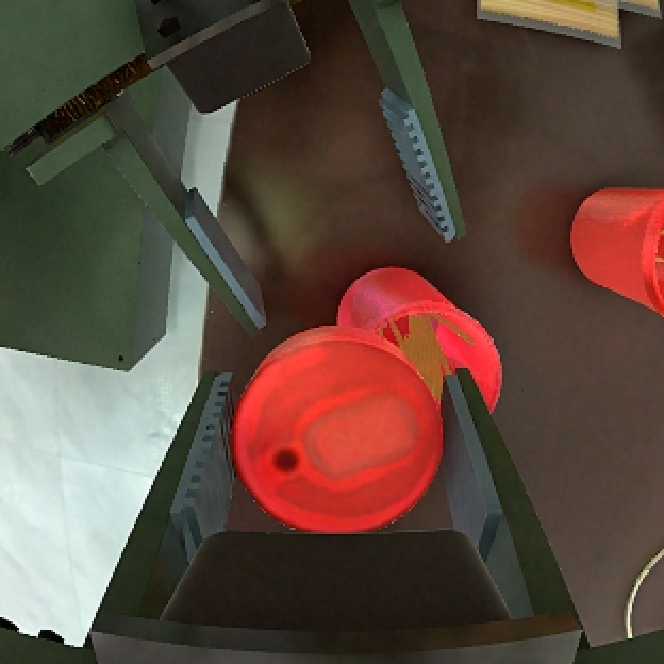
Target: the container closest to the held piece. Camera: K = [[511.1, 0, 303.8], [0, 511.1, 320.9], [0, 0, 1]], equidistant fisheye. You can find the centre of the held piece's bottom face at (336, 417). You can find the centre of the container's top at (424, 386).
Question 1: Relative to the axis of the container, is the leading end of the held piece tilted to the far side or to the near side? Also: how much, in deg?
Far side, 8.6°
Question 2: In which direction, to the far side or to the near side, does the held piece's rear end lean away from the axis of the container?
Near side
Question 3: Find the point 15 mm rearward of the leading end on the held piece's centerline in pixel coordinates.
(336, 435)
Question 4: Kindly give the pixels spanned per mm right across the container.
3.4
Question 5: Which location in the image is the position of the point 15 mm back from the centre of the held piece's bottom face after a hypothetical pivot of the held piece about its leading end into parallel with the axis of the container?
(338, 443)
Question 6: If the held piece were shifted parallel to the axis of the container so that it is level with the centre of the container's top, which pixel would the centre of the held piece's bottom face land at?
(335, 405)
